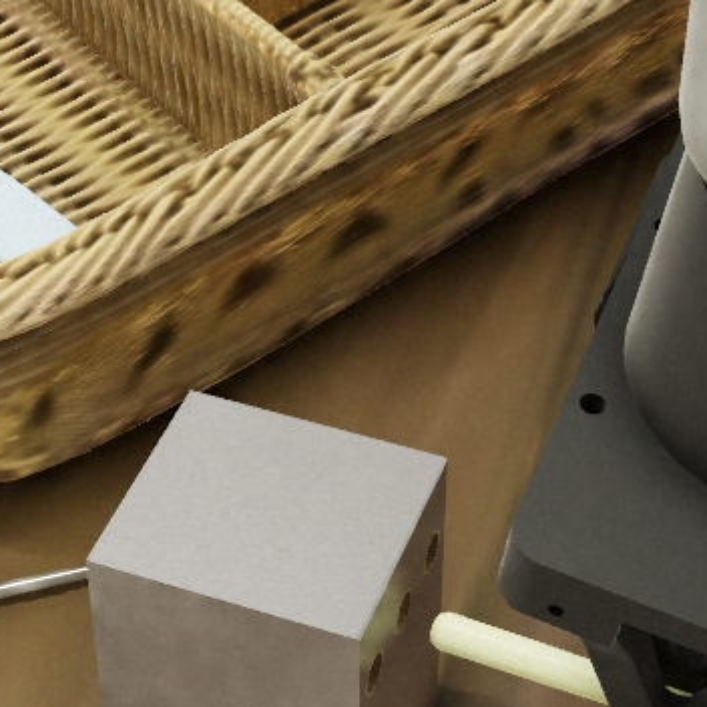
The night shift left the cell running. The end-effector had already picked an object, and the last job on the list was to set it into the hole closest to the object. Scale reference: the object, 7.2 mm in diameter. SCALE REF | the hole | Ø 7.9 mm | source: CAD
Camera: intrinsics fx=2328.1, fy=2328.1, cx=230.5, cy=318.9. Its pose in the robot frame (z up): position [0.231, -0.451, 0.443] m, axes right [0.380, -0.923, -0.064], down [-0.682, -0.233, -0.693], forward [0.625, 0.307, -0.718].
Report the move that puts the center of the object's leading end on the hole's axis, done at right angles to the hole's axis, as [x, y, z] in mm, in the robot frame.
[1.8, 0.0, -0.2]

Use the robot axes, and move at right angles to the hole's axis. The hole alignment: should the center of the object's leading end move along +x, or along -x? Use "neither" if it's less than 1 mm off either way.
+x

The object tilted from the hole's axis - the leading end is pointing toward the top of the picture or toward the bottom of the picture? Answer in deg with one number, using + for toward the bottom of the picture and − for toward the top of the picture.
-2

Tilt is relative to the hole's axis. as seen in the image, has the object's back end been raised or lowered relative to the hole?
it's been lowered.

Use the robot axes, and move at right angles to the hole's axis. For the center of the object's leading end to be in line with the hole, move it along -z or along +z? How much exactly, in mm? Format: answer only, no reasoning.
0.2 mm -z

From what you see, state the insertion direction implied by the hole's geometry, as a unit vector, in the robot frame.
[0.00, 1.00, 0.00]

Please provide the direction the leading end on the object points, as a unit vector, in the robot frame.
[0.00, 1.00, 0.07]

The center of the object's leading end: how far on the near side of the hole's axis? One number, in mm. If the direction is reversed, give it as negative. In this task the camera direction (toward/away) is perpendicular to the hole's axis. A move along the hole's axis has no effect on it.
1.2
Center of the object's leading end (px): (433, 627)
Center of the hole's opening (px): (403, 610)
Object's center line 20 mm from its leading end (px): (534, 661)
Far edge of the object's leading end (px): (435, 627)
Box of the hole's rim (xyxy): [396, 590, 410, 631]
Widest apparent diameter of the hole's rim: 42 px
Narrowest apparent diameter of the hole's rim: 9 px
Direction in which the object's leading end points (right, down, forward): [-0.92, -0.28, 0.26]
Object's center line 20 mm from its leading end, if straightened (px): (535, 656)
